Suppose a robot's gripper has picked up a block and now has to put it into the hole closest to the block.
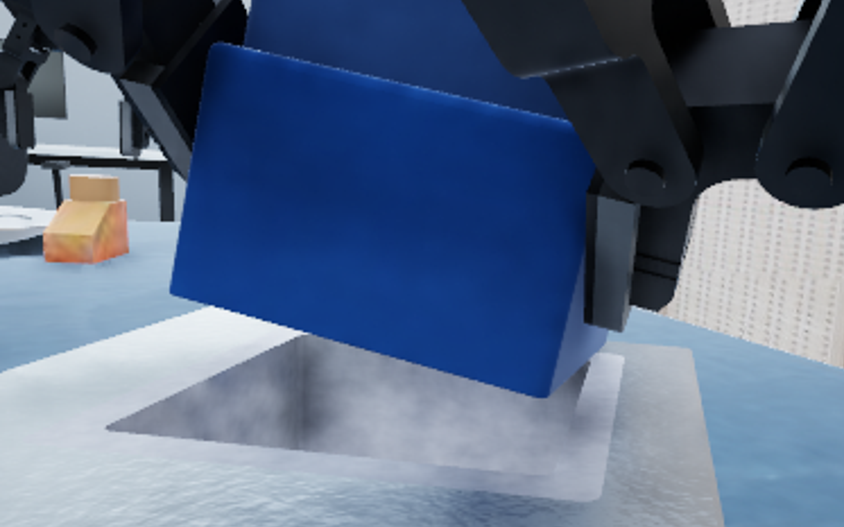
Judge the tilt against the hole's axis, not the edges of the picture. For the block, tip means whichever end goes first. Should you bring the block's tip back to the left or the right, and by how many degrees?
The right, 10°
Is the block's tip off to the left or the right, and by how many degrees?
The left, 10°
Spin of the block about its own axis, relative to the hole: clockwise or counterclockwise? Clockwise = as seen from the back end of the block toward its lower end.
clockwise
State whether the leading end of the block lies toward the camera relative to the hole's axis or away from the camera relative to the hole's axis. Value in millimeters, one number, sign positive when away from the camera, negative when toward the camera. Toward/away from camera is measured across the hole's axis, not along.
+12.5
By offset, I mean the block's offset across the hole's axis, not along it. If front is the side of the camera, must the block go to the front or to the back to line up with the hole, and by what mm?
To the front, 12.5 mm.
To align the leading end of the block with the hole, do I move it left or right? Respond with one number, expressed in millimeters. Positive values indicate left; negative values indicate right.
+4.6
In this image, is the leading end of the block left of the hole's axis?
no
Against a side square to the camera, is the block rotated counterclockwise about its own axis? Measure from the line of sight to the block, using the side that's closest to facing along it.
no
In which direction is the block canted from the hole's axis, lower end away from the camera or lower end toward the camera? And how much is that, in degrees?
toward, 1 degree
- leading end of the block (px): [423, 323]
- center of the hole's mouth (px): [396, 387]
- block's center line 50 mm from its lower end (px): [480, 57]
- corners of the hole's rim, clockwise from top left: [97, 429], [301, 333], [591, 359], [552, 476]
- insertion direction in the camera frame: [-0.07, 0.98, 0.20]
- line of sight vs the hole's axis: 73 degrees
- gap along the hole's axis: 9.0 mm
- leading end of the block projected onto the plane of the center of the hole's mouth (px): [422, 368]
